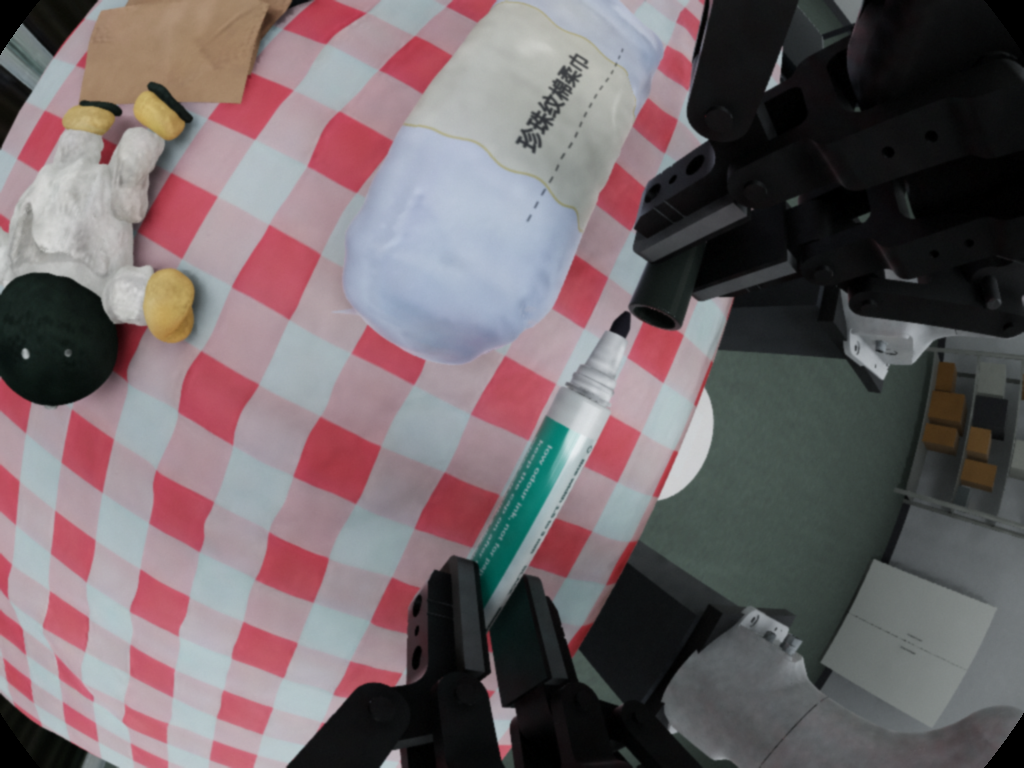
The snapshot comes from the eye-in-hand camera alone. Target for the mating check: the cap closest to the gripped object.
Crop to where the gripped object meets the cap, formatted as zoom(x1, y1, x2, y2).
zoom(540, 250, 720, 430)
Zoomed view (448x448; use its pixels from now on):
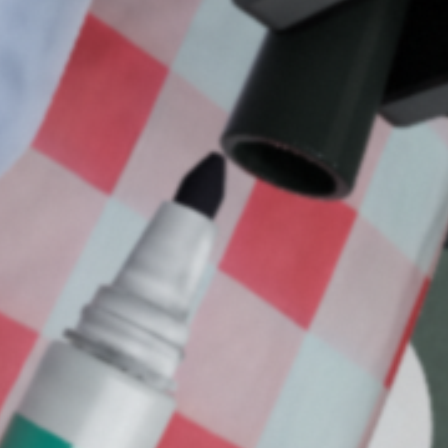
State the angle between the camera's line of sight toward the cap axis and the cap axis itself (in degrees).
72°
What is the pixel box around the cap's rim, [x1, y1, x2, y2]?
[232, 141, 336, 194]
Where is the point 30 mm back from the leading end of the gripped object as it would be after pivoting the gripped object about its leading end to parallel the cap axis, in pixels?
(114, 402)
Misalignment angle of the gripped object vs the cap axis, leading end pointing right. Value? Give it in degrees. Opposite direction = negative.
3
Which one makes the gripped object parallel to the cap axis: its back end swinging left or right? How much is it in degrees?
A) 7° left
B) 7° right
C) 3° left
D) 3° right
D
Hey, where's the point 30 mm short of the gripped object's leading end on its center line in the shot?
(101, 397)
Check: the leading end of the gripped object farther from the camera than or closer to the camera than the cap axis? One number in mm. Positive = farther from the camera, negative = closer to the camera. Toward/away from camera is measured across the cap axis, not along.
-2.0
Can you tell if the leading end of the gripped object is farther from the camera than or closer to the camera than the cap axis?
closer
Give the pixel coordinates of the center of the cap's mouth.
(284, 168)
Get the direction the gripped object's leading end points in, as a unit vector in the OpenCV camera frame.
[0.45, -0.89, -0.04]
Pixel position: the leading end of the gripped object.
(219, 154)
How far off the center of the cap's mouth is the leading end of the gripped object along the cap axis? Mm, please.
2.1 mm
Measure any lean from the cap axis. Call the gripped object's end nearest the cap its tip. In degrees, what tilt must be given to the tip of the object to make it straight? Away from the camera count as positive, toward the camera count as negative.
+4°
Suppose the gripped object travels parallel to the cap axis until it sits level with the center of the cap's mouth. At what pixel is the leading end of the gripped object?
(225, 138)
